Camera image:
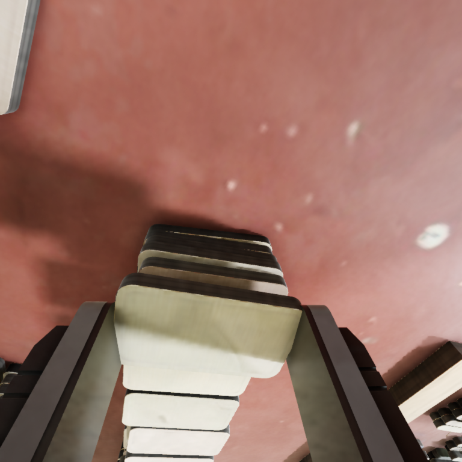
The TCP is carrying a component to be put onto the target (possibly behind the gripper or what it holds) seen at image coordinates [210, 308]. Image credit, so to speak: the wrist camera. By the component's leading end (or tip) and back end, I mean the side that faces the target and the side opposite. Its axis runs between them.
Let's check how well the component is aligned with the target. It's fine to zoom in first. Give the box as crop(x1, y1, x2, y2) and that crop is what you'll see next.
crop(50, 170, 330, 450)
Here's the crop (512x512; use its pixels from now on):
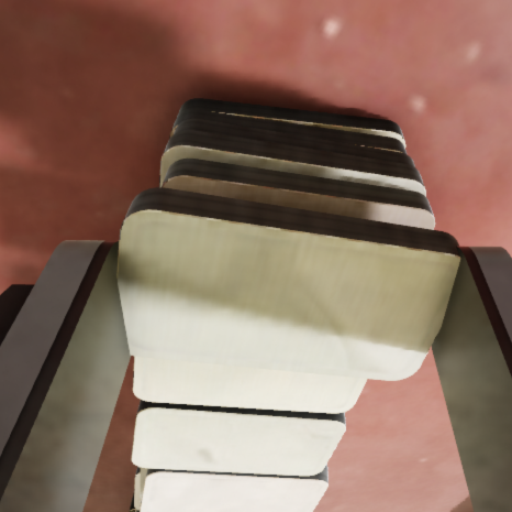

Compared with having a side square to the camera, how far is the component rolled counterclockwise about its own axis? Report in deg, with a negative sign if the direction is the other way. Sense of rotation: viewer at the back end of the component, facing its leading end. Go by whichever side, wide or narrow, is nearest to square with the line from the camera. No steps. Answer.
-12

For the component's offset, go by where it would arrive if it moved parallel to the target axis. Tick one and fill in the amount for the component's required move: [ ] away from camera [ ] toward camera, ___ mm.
Away from camera, 6.7 mm

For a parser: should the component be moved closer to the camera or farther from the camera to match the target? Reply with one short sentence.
It should be moved farther from the camera.

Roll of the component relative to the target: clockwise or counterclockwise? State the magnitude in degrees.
Clockwise, 1°

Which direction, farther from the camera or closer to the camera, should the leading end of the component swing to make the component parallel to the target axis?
Closer

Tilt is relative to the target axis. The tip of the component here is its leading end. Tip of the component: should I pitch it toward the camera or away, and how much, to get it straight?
Toward, 4°
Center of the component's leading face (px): [289, 281]
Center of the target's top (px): [292, 252]
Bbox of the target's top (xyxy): [151, 171, 444, 314]
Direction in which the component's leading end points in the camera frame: [-0.07, -0.47, 0.88]
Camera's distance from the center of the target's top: 8.9 cm
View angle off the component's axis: 48°

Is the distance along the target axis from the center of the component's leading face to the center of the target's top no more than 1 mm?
No
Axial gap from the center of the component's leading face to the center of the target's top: 11.7 mm
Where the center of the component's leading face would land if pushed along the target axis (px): [290, 225]
